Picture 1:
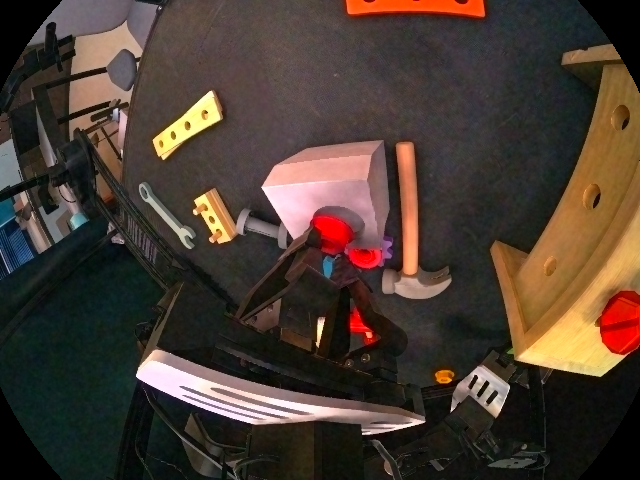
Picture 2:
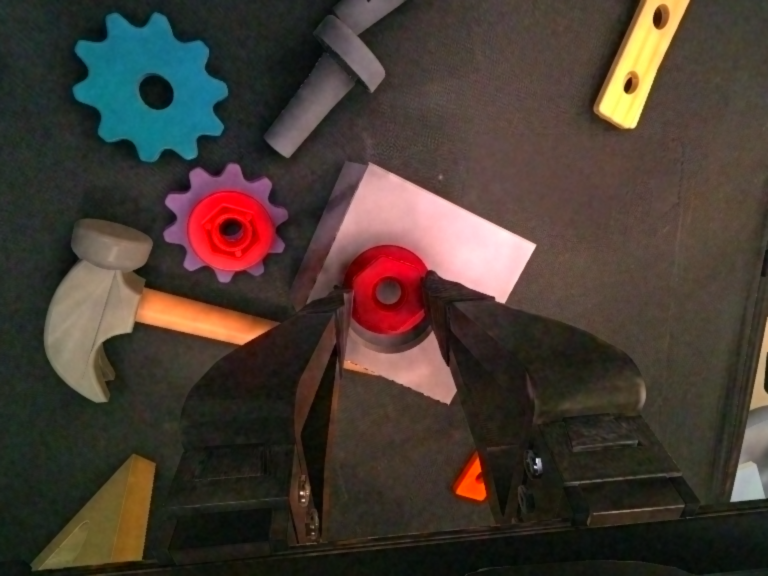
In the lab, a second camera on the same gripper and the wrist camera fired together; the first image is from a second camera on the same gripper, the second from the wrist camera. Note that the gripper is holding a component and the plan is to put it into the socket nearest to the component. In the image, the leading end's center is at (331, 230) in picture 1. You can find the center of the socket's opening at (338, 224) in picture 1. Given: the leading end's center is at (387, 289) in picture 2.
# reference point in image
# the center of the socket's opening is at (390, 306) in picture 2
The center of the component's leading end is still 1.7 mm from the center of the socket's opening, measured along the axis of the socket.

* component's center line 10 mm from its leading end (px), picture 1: (327, 241)
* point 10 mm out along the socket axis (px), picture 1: (335, 235)
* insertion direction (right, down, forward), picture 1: [0.25, -0.80, 0.55]
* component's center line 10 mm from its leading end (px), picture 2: (388, 293)
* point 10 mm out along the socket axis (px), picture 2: (391, 313)
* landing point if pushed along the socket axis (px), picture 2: (387, 288)
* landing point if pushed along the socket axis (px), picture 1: (332, 228)
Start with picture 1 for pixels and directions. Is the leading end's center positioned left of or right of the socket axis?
left
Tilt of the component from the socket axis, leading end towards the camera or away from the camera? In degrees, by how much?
towards, 4.6°
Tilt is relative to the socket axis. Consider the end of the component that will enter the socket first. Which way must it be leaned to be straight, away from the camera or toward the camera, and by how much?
Away from the camera, 4.6°
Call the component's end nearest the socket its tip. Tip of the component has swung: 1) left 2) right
2
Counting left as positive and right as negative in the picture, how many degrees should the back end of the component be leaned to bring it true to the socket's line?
-3.9°
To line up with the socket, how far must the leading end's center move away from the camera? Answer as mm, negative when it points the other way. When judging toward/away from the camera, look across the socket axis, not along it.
-6.2
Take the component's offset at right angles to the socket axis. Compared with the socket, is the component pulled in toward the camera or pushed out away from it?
Pushed out
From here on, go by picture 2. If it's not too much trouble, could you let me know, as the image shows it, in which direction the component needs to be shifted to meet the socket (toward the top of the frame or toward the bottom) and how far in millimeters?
Toward the bottom of the frame, 7.1 mm
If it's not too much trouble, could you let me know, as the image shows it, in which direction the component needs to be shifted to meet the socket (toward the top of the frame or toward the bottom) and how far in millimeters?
Toward the bottom of the frame, 7.1 mm
